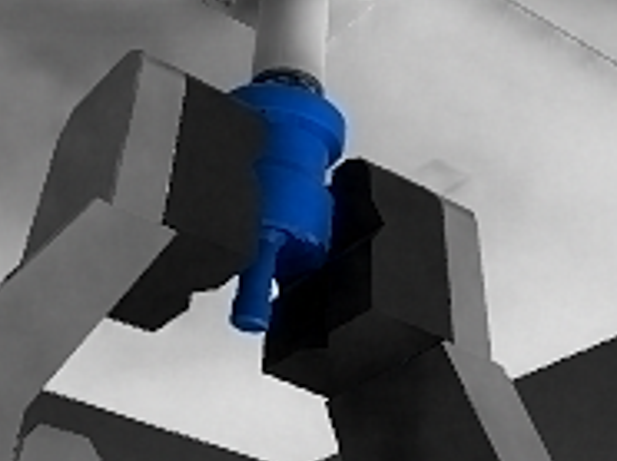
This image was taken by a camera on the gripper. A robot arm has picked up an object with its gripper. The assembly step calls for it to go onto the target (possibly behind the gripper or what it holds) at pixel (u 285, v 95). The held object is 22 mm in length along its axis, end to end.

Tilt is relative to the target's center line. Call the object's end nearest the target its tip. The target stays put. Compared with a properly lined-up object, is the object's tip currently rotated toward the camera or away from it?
The tip is rotated 5° toward the camera.
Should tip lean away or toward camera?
away
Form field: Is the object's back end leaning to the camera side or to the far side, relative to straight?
The back end leans 5° to the far side.
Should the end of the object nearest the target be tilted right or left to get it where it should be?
left
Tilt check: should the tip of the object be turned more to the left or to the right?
left
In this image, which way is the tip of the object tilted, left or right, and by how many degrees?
Right, 3 degrees
